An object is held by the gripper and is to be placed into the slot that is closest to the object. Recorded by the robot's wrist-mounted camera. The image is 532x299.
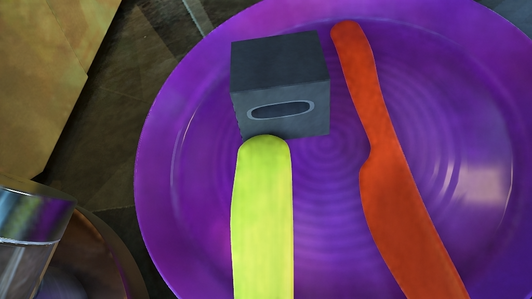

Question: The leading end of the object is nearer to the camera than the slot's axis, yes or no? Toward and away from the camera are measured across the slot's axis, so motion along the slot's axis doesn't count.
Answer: no

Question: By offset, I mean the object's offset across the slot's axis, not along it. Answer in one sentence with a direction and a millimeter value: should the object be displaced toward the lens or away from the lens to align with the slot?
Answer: It should be displaced 12 mm toward the lens.

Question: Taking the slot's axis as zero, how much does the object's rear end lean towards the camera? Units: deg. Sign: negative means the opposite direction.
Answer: 5

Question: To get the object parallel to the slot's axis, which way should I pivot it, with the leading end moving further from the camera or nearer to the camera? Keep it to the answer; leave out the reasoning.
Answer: nearer

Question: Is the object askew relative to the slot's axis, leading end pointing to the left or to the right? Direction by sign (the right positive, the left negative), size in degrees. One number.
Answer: 1
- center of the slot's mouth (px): [280, 110]
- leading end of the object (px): [262, 136]
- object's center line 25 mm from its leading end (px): [263, 186]
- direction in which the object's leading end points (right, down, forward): [-0.02, -0.69, 0.72]
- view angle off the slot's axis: 43°
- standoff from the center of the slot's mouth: 1 mm
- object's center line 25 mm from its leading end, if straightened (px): [265, 191]
